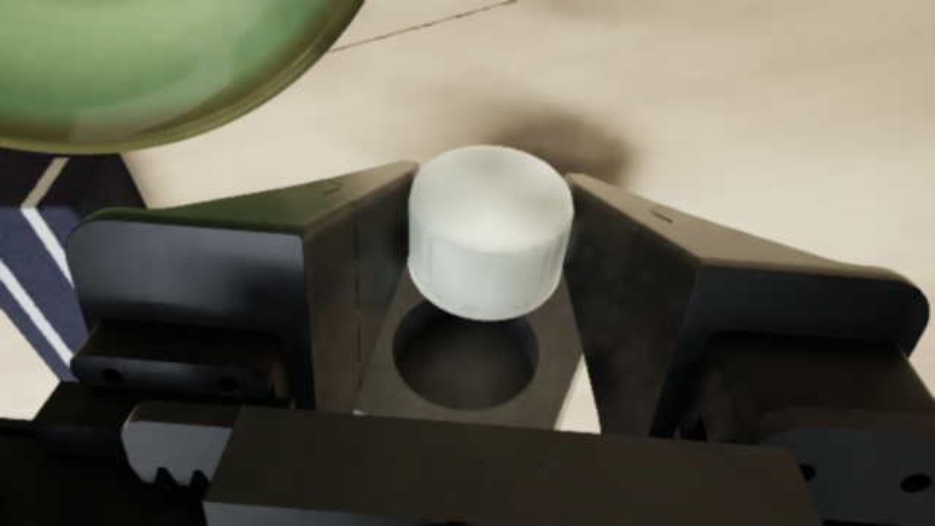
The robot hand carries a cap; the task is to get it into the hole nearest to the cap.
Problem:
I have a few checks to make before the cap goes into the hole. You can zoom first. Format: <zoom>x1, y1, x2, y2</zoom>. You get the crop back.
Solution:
<zoom>290, 100, 650, 460</zoom>
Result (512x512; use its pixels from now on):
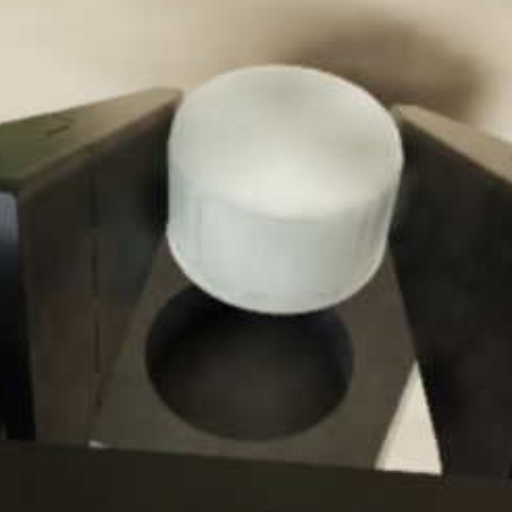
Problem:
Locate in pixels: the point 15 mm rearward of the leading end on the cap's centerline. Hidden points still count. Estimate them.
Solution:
(284, 157)
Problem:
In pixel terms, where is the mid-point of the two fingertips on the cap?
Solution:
(296, 119)
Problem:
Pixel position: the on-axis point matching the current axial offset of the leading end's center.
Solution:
(261, 219)
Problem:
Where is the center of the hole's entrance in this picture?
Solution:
(249, 351)
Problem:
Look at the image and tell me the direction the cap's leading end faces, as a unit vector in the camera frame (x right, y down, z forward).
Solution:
[-0.06, 0.68, 0.74]
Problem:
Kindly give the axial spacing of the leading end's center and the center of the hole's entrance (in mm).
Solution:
33 mm
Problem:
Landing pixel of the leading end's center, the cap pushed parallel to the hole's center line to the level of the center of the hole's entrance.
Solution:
(262, 361)
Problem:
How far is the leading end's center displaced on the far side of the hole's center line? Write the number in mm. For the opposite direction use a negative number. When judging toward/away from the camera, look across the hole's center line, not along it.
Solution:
-2
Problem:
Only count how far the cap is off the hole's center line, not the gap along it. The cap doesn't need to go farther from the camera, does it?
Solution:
Yes, it does.
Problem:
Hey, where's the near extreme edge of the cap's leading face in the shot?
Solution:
(268, 315)
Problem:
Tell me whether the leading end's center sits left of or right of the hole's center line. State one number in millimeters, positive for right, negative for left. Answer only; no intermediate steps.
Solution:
2
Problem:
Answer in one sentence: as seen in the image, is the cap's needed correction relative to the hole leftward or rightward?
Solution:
Its needed correction is leftward.
